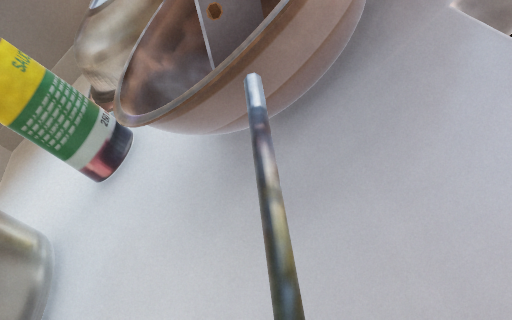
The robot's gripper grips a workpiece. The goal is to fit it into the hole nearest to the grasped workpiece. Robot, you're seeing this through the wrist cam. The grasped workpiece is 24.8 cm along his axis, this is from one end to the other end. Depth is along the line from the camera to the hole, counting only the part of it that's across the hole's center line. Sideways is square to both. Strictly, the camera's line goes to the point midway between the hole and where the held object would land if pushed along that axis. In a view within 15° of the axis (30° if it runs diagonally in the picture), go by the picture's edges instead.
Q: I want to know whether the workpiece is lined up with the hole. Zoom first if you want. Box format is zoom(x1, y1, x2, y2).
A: zoom(170, 0, 330, 160)
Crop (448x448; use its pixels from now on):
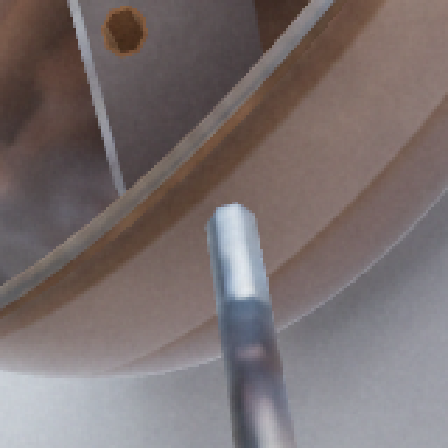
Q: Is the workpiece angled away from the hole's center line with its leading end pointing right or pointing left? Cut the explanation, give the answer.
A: Right
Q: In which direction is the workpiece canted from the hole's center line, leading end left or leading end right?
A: Right
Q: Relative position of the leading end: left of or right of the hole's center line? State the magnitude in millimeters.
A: Left, 0.4 mm
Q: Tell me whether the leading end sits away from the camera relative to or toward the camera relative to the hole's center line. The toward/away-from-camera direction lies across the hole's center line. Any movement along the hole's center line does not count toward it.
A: Toward
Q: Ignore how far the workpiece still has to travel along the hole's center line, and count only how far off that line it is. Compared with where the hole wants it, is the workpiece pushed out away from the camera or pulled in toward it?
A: Pulled in
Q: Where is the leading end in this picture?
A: (231, 228)
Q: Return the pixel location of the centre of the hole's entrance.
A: (124, 31)
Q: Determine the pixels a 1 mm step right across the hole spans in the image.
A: 4.6
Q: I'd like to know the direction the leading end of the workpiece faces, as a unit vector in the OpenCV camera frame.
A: [-0.07, -0.55, 0.83]
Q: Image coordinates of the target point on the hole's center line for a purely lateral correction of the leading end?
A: (246, 248)
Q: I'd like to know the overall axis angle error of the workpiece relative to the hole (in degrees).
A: 8.8 degrees
